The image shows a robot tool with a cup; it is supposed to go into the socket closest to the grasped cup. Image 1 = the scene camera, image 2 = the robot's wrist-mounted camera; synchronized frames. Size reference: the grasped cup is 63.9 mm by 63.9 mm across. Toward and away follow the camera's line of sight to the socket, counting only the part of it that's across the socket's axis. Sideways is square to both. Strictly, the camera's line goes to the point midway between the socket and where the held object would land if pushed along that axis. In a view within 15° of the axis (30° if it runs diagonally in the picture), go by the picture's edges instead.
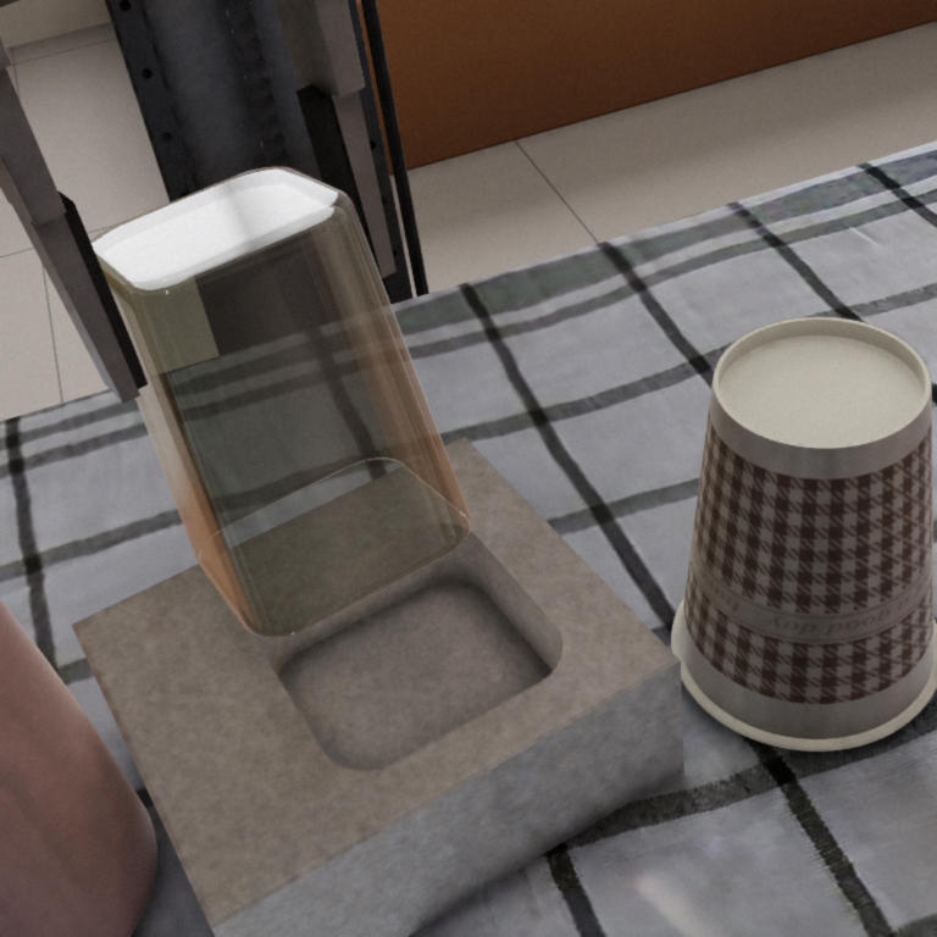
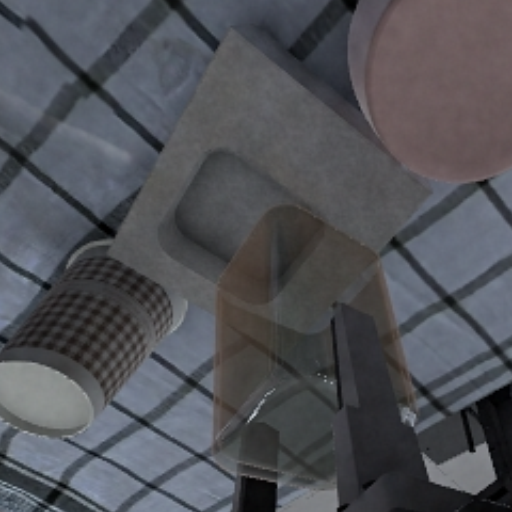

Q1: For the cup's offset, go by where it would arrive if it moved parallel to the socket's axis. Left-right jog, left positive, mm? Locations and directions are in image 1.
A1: -12.1 mm
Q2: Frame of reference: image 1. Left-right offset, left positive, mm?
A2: 12.1 mm
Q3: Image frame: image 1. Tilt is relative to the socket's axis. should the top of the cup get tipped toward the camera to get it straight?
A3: yes
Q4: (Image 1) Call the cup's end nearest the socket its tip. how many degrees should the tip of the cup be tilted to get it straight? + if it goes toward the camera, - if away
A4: -11.5°
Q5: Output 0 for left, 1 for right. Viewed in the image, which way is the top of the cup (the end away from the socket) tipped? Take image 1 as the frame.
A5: 0
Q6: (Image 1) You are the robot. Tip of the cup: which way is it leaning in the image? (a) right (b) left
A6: a
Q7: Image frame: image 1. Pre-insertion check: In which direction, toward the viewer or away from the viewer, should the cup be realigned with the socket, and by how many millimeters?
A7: Toward the viewer, 31.2 mm
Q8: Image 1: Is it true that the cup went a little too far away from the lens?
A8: Yes
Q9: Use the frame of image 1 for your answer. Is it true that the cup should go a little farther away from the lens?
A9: No
